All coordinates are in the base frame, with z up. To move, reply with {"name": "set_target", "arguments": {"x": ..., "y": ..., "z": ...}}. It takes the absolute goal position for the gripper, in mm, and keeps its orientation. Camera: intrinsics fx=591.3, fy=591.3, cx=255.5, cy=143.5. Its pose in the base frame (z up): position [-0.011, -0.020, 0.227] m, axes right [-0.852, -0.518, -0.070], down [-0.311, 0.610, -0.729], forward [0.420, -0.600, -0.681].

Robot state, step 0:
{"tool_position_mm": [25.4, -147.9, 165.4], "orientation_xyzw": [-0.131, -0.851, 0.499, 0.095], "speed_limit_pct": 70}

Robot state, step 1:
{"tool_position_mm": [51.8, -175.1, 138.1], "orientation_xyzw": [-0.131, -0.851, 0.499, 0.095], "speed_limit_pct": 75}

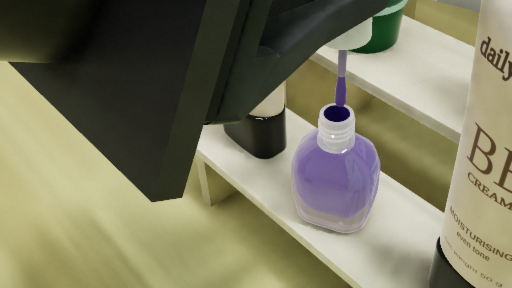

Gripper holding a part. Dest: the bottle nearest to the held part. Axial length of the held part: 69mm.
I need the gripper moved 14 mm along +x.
{"name": "set_target", "arguments": {"x": 65.8, "y": -175.1, "z": 138.1}}
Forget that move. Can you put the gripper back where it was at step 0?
{"name": "set_target", "arguments": {"x": 25.4, "y": -147.9, "z": 165.4}}
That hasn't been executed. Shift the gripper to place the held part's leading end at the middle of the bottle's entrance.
{"name": "set_target", "arguments": {"x": 52.2, "y": -173.4, "z": 135.3}}
